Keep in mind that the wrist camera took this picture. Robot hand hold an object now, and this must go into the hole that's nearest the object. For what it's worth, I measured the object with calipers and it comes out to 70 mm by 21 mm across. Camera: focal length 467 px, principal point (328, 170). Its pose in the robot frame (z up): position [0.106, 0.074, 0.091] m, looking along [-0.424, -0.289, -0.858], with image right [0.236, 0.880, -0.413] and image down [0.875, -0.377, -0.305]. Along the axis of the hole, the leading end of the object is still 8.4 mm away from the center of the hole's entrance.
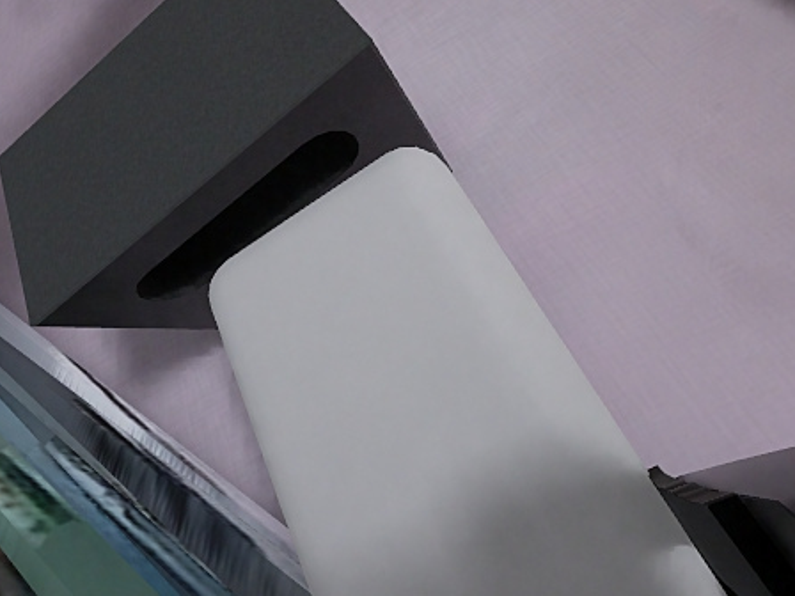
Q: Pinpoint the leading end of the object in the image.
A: (308, 209)
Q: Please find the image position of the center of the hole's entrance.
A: (249, 222)
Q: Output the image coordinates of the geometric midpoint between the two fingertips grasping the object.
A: (505, 584)
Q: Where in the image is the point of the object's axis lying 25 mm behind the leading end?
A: (352, 299)
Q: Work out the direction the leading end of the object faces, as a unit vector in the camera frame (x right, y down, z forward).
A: [-0.43, -0.81, 0.41]
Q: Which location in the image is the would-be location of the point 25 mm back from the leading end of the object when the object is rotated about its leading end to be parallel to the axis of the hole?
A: (359, 292)
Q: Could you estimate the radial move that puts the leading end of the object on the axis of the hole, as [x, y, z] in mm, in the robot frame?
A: [4.8, -15.3, 0.1]
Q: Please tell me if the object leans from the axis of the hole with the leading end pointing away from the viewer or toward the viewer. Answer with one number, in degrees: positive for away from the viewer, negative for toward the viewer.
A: -6
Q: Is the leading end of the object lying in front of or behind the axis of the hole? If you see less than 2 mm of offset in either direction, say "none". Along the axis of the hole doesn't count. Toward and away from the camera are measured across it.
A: In front
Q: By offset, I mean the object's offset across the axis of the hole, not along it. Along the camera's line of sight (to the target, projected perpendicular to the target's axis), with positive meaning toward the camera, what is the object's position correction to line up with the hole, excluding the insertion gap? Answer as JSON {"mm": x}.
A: {"mm": -5}
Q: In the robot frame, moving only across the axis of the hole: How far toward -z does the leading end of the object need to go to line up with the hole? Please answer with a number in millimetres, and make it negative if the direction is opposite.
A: 0
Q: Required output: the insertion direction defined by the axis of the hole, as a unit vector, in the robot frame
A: [-0.95, -0.30, 0.00]
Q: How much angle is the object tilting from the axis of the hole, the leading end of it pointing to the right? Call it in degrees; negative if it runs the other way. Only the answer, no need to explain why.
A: 5
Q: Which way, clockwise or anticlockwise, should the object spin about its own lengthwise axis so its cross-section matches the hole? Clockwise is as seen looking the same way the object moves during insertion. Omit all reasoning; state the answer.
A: Clockwise
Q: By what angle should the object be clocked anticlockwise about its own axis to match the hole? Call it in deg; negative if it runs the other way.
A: -3
